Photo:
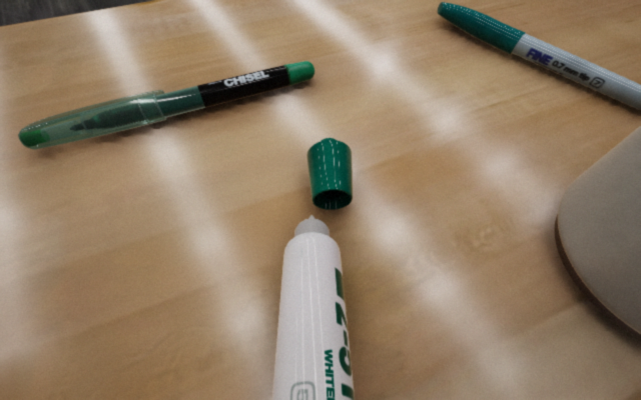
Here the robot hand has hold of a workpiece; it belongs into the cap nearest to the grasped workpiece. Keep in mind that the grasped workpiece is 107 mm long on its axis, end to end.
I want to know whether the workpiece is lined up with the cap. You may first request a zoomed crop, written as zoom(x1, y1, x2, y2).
zoom(200, 160, 440, 400)
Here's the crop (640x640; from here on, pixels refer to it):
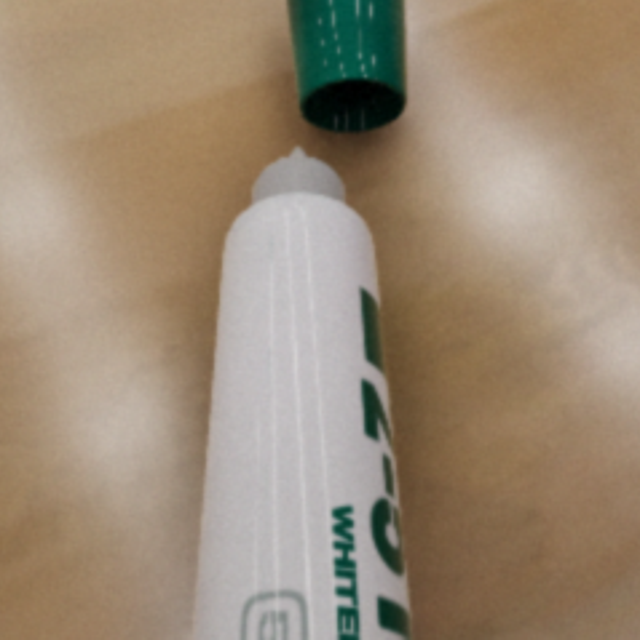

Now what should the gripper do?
Swing the workpiece's rear end 18.1° away from the viewer, pivoting on its leading end. Move the workpiece 8 mm to the right. Then guide it straight in.
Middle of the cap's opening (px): (352, 107)
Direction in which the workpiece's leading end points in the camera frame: [-0.03, -0.65, 0.76]
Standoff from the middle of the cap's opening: 7 mm
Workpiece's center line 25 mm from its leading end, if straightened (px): (303, 336)
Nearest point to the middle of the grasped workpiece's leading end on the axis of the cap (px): (355, 149)
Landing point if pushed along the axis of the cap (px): (297, 107)
